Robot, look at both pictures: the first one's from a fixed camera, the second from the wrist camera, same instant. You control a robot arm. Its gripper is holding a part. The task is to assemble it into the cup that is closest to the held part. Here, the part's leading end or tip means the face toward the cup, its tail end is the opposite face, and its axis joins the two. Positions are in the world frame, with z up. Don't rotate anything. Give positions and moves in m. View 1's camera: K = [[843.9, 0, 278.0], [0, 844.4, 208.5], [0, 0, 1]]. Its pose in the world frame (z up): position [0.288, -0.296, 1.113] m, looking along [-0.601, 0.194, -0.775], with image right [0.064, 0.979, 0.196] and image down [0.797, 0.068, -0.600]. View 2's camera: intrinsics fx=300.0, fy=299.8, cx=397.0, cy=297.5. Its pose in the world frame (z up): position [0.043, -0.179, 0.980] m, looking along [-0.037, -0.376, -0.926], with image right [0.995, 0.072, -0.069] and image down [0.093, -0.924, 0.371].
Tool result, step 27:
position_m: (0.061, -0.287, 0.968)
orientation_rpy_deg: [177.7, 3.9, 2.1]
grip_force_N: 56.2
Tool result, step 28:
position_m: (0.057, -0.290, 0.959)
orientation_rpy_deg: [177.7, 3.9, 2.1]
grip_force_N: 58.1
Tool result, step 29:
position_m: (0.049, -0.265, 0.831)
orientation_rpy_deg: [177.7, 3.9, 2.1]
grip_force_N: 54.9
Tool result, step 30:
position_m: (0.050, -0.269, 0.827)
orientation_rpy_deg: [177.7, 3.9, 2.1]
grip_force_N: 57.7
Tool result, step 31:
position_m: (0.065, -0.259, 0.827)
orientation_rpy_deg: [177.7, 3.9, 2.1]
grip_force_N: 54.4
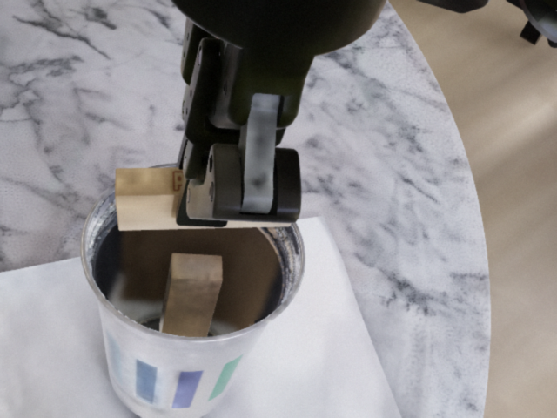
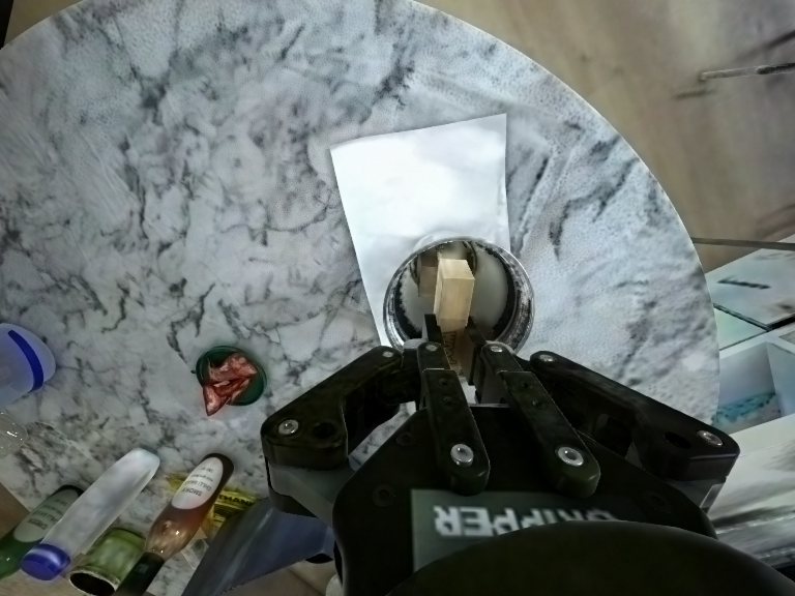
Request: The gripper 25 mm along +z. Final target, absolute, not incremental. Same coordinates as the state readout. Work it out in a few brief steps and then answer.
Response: Now at (0.065, -0.259, 0.827)
Move by (0.000, 0.000, 0.025)
x: 0.065 + 0.000 = 0.065
y: -0.259 + 0.000 = -0.259
z: 0.827 + 0.025 = 0.852
Final answer: (0.065, -0.259, 0.852)
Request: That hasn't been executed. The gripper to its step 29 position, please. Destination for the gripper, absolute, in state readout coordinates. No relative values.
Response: (0.049, -0.265, 0.831)
